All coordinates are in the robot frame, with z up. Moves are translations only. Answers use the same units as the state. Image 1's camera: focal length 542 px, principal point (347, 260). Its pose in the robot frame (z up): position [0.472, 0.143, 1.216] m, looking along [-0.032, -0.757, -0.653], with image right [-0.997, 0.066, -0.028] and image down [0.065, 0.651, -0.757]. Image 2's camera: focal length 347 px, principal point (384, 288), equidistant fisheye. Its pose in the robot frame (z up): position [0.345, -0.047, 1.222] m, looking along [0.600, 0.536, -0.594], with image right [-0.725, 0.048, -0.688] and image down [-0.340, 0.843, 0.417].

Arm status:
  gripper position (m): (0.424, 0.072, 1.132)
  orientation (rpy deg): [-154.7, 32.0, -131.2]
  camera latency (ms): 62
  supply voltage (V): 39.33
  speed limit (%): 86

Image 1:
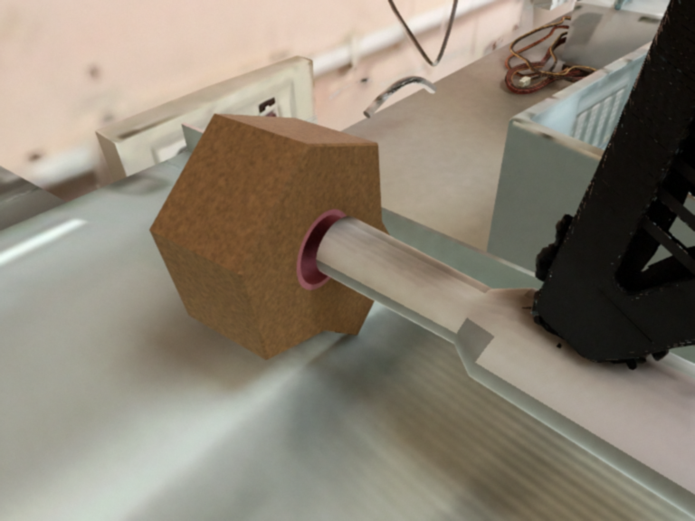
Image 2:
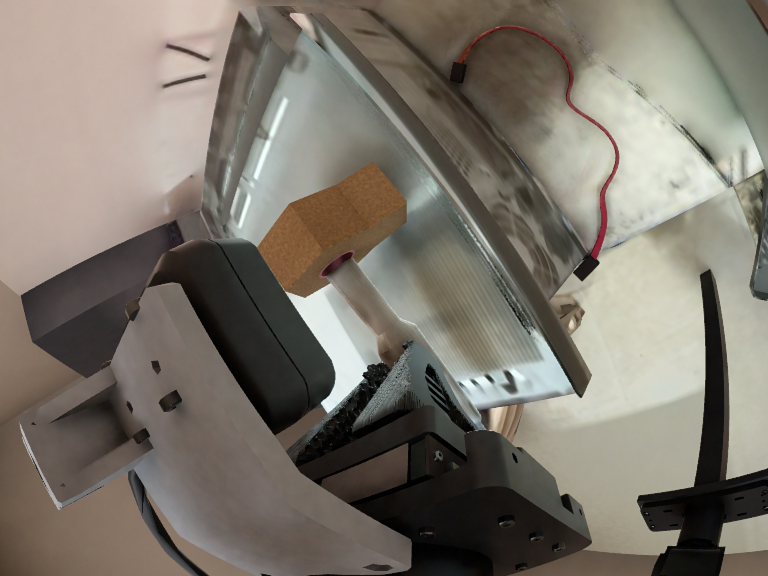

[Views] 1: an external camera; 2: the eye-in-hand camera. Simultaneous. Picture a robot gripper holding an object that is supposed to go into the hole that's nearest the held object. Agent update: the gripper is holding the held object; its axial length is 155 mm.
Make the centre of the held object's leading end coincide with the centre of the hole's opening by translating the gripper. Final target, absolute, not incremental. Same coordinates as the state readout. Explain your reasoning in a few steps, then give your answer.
Now at (0.424, 0.072, 1.132)
Move by (0.003, 0.000, -0.001)
x: 0.424 + 0.003 = 0.427
y: 0.072 + 0.000 = 0.072
z: 1.132 - 0.001 = 1.131
Answer: (0.427, 0.072, 1.131)
